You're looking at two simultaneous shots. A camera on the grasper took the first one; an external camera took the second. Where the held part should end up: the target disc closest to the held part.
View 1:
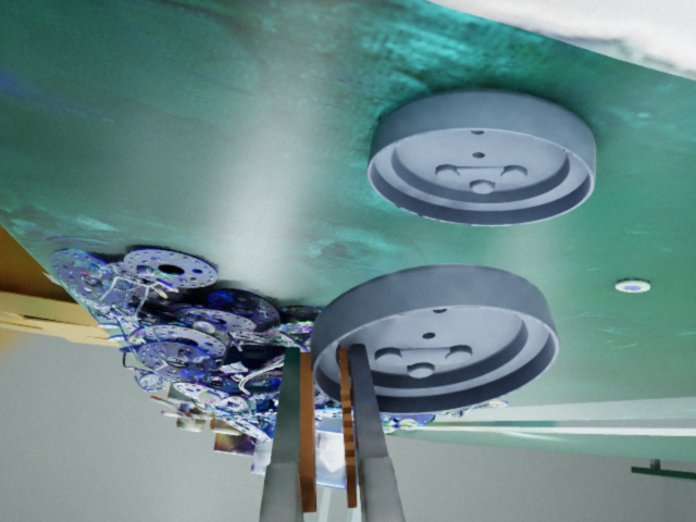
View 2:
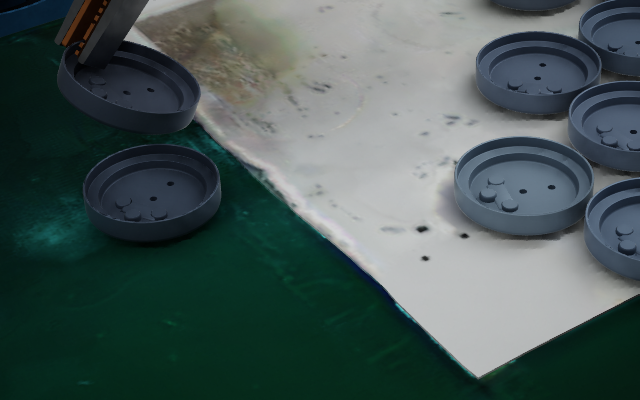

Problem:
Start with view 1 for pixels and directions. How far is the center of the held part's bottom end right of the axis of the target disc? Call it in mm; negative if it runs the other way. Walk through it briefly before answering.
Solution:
Leading end at (427, 324), target disc at (476, 185)
Gap along the axis ≈ 42.3 mm
Pushed straight on, it lands at (441, 183)
Its miss has a component of 34.1 px left
Scale that way ≈ 3.48 px/mm
Offset = 34.1 / 3.48 = 9.8 mm
Final answer: -9.8
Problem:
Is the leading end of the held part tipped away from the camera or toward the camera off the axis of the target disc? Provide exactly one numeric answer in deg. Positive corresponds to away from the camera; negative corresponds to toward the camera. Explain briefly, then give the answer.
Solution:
If it were straight, the held part would be seen about 78° from end-on
It's seen about 62° from end-on
Its rear end leans 78 - 62 = 16° toward the camera, so its leading end points away from the camera
Final answer: +16
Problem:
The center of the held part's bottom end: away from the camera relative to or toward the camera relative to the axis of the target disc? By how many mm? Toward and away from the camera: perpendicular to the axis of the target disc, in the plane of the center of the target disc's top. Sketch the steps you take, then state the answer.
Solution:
View 1: leading end at (427, 324), target disc at (476, 185)
View 2: leading end at (124, 99), target disc at (151, 181)
Let g be the gap along the axis, d the offset away from view 1's camera, and s the offset to the right in view 1
s ≈ -9.8 mm
In view 1 it looks 38.3 mm out along the axis: 0.9 g + 0.43 d + 0.01 s = 38.3
In view 2 it looks 38.5 mm out along the axis: 0.82 g - 0.4 d - 0.41 s = 38.5
Solving: g = 42.4 mm, d = 0.6 mm
Final answer: away, 0.6 mm
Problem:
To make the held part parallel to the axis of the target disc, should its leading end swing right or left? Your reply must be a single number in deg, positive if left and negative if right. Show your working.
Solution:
Leading end at (427, 324)
10 mm back along its center line: (432, 358)
If it were straight, that would be at (423, 361)
The difference has a component of 9.1 px right
At about 3.81 px/mm, that's 9.1 / 3.81 = 2.4 mm
Its rear end leans asin(2.4 / 10) = 14° that way, so its leading end points left
Final answer: -14
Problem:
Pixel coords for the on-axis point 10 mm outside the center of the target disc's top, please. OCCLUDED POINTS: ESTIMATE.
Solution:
(473, 217)
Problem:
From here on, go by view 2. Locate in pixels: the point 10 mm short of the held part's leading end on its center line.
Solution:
(130, 80)
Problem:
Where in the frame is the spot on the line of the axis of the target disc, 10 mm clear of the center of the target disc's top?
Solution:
(149, 164)
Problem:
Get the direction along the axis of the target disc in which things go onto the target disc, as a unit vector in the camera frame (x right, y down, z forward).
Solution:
[0.04, 0.81, 0.59]
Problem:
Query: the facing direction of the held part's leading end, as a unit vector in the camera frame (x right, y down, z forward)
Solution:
[-0.32, 0.81, 0.49]
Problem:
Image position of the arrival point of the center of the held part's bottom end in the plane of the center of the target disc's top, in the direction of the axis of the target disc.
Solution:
(135, 175)
